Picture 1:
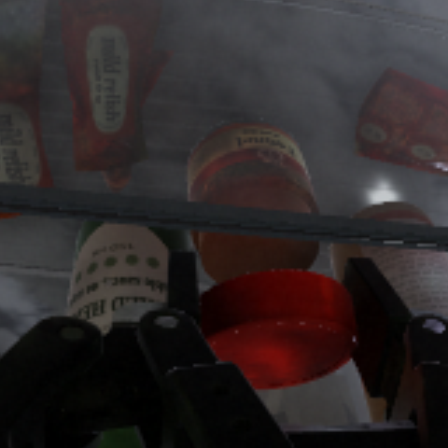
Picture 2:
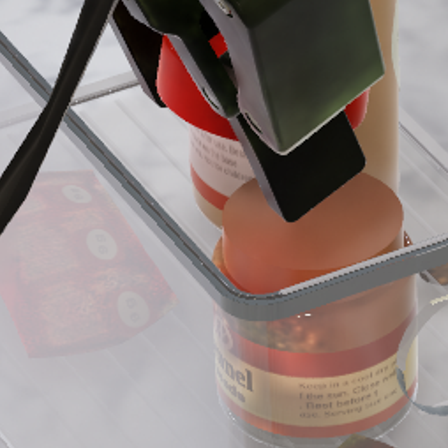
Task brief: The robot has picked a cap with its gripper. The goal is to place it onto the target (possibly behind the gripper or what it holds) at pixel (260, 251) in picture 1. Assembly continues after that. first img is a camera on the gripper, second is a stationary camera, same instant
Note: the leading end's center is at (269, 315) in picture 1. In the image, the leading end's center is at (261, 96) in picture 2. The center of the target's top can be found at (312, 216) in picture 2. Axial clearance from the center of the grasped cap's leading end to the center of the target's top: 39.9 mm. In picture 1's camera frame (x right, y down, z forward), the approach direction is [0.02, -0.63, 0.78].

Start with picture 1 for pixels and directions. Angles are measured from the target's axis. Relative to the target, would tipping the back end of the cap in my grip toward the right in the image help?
Yes

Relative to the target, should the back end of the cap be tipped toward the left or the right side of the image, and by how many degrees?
Toward the right side, 3 degrees

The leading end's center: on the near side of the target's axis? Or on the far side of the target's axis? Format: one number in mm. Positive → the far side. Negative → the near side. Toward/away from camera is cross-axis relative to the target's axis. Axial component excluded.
-15.7

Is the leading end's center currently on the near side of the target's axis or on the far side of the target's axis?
near side

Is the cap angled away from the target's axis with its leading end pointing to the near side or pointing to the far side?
near side

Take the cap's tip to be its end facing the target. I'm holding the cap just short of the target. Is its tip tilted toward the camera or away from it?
Toward the camera.
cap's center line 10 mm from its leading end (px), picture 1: (273, 348)
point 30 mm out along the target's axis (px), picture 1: (272, 322)
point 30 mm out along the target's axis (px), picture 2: (309, 101)
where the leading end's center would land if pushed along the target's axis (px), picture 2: (267, 250)
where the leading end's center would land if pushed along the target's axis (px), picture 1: (252, 217)

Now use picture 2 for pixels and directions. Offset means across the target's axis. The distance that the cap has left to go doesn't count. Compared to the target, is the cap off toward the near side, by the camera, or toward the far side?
Toward the near side, 12.0 mm.

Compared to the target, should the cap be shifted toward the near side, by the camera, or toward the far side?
Toward the far side, 12.0 mm.
